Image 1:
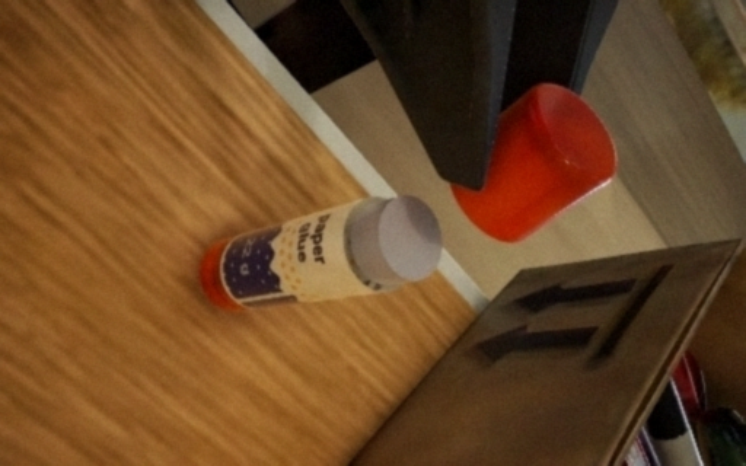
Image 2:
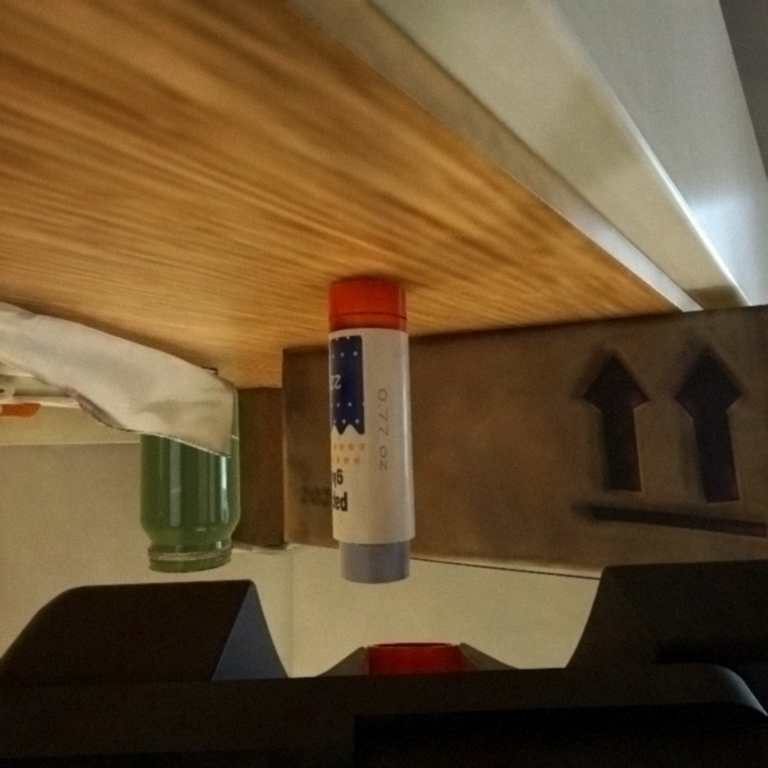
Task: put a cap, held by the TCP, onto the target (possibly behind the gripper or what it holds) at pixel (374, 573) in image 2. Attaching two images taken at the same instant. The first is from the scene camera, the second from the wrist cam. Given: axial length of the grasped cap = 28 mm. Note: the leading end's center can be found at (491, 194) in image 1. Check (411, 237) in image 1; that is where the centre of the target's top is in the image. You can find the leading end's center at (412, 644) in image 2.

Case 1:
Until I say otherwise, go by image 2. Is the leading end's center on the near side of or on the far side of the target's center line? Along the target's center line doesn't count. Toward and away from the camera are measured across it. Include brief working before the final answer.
Image 2: leading end at (412, 644), target at (374, 573)
Image 1: leading end at (491, 194), target at (411, 237)
Let g be the gap along the axis, d the offset away from image 2's camera, and s the offset to the right in image 2
s ≈ 10.9 mm
In image 2 it looks 19.9 mm out along the axis: 0.96 g - 0.26 d + 0.01 s = 19.9
In image 1 it looks -6.2 mm across the axis (down is positive): 1.0 d + 0.03 s = -6.2
Solving: g = 18.8 mm, d = -6.5 mm
Answer: Near side
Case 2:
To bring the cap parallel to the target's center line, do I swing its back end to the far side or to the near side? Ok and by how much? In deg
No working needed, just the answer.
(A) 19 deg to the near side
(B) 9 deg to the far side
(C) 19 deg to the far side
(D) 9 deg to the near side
C
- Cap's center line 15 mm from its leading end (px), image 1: (535, 160)
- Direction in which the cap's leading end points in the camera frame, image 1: [-0.55, 0.47, 0.69]
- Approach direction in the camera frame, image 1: [-0.64, 0.15, 0.75]
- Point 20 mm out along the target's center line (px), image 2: (375, 640)
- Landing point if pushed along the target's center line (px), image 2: (411, 579)
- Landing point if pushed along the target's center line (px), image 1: (436, 208)
